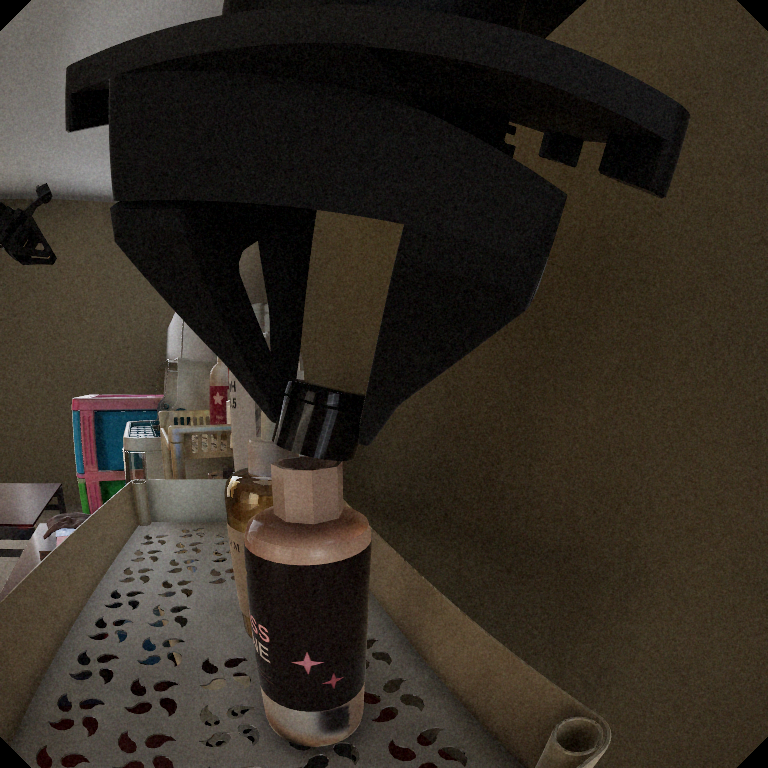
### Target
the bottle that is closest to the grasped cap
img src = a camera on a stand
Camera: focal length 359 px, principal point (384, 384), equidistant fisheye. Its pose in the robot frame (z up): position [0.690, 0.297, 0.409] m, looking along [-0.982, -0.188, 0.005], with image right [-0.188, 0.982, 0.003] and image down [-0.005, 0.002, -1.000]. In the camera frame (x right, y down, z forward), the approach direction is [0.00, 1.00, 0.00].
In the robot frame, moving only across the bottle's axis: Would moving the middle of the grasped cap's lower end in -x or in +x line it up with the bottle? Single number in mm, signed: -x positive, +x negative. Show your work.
Move right ≈ -2.2 mm, along [-0.39, 0.92, 0.00]
Move away from the camera ≈ -3.4 mm, along [-0.92, -0.39, 0.00]
x: -2.2 × -0.39 + -3.4 × -0.92 = 4.0 mm
=> -4.0
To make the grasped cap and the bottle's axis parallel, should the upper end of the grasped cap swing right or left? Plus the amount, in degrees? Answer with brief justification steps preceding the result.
Leading end at (313, 447)
10 mm back along its center line: (320, 416)
If it were straight, that would be at (313, 415)
The difference has a component of 6.9 px right
At about 3.24 px/mm, that's 6.9 / 3.24 = 2.1 mm
Its upper end leans asin(2.1 / 10) = 12° that way, so its leading end points left
=> left, 12 degrees
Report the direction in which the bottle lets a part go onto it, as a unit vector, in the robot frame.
[0.00, 0.00, -1.00]
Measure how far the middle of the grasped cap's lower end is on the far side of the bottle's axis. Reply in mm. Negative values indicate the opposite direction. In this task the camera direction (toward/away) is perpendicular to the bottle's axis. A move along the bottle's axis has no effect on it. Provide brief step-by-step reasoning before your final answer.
Leading end at (313, 447), bottle at (306, 462)
Gap along the axis ≈ 3.9 mm
Pushed straight on, it lands at (314, 459)
Its miss has a component of 2.3 px away from the camera
Scale that way ≈ 0.67 px/mm
Offset = 2.3 / 0.67 = 3.4 mm
=> 3.4
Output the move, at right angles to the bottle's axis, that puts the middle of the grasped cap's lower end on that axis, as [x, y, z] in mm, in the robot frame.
[4.0, -0.7, 0.0]
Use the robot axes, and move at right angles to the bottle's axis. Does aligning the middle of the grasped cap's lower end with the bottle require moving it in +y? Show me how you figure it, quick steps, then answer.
Move right ≈ -2.2 mm, along [-0.39, 0.92, 0.00]
Move away from the camera ≈ -3.4 mm, along [-0.92, -0.39, 0.00]
y: -2.2 × 0.92 + -3.4 × -0.39 = -0.7 mm
=> no
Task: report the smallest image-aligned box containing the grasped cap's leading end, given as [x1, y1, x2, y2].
[271, 436, 355, 461]
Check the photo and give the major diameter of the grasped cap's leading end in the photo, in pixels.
85 px
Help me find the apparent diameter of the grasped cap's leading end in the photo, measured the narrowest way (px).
18 px
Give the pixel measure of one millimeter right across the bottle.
3.3
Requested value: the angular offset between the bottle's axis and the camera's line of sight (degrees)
78 degrees
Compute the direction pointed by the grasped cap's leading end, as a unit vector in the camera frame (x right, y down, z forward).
[-0.22, 0.98, -0.01]
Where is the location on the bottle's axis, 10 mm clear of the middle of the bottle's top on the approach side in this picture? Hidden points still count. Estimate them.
(306, 429)
